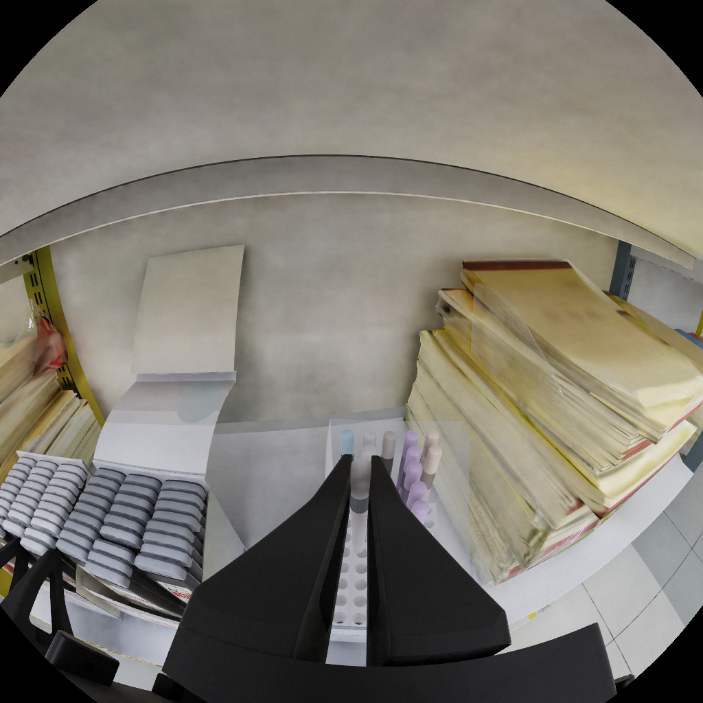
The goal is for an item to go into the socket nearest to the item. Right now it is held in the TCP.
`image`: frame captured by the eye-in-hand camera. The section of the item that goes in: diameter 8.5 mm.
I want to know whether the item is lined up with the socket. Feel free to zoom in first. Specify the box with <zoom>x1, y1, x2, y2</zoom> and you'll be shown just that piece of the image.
<zoom>310, 500, 410, 600</zoom>
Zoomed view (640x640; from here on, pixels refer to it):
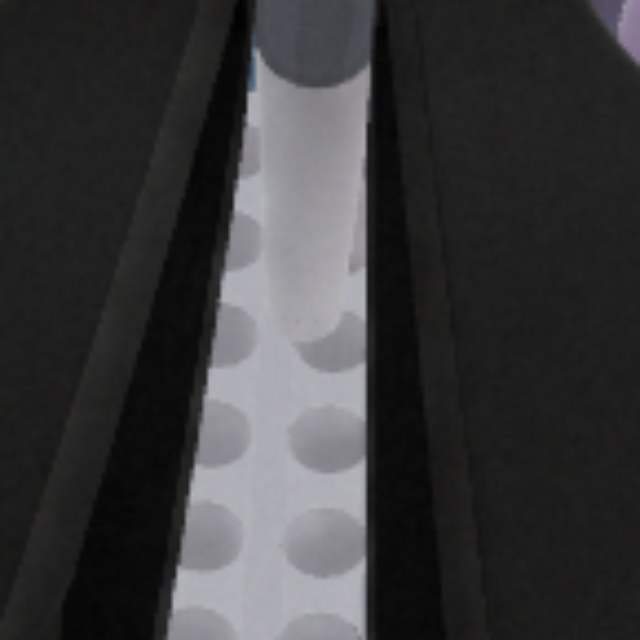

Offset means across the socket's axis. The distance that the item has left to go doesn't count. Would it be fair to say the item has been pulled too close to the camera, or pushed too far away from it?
pulled

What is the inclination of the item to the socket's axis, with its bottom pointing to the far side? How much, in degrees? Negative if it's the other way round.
13

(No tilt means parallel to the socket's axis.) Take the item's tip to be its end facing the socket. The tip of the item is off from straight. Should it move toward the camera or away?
toward
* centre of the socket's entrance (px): [333, 338]
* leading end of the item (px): [304, 310]
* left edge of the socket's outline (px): [292, 336]
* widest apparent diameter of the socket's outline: 81 px
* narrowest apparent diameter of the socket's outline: 68 px
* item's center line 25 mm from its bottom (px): [306, 263]
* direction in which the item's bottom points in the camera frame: [0.01, 0.76, 0.65]
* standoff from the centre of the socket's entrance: 14.4 mm
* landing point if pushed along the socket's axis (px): [301, 356]
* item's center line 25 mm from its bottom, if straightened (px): [309, 216]
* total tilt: 13°
